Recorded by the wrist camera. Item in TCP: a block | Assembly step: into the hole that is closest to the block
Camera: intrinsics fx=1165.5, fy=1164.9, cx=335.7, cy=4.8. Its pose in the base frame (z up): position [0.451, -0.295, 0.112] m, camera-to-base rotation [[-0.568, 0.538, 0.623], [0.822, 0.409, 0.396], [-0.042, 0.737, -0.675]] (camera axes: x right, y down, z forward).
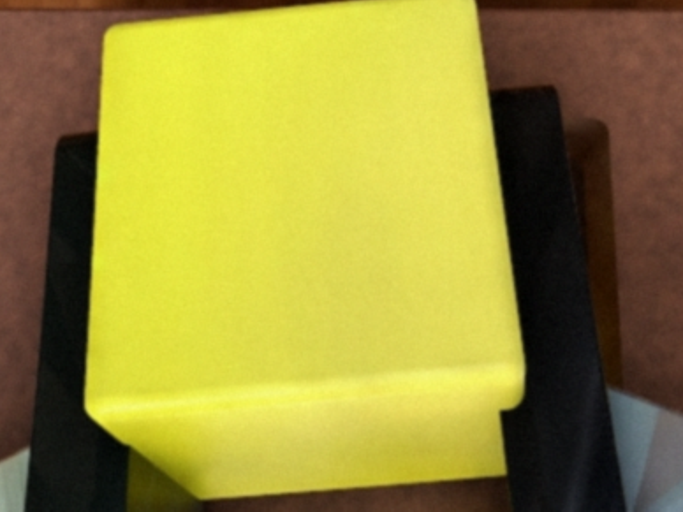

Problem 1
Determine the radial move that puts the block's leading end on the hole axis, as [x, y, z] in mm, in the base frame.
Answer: [-6.9, 6.9, -3.2]
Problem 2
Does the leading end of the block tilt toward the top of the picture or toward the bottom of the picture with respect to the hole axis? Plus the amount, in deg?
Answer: 13 degrees down
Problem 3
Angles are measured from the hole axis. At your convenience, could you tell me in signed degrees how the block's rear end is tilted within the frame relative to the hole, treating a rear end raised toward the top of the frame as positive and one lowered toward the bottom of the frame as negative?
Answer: +13°
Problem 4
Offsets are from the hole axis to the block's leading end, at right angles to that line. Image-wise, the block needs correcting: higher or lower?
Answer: Higher
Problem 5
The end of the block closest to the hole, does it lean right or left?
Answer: It leans right.
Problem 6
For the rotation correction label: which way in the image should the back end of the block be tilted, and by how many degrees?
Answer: Right, 3°
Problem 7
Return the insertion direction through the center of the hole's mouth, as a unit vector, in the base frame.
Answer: [0.74, 0.56, -0.38]
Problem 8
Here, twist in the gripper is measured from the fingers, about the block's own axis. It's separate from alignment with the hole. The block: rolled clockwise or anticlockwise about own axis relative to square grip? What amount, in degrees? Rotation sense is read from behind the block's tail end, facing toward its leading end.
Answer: 0 degrees
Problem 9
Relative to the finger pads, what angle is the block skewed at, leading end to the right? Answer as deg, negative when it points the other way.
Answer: -2
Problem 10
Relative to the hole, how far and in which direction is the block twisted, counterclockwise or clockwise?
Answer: It's twisted 5° counterclockwise.
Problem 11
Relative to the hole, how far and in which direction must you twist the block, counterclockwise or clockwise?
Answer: Twist it 5° clockwise.
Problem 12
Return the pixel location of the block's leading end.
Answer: (342, 314)
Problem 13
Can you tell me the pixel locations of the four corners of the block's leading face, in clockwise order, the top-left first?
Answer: (188, 176), (482, 149), (525, 478), (181, 503)
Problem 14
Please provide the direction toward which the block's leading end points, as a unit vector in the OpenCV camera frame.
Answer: [0.11, 0.54, 0.83]
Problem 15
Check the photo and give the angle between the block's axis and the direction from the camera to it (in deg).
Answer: 19
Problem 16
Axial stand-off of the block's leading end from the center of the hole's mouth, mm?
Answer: Unclear from nearly end-on: roughly 0 to 7 mm. A side view would settle it.
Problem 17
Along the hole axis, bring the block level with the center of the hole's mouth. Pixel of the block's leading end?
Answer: (345, 319)
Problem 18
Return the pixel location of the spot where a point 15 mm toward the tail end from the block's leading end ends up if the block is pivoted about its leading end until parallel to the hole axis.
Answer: (332, 295)
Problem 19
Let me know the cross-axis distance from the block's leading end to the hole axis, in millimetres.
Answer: 10.3
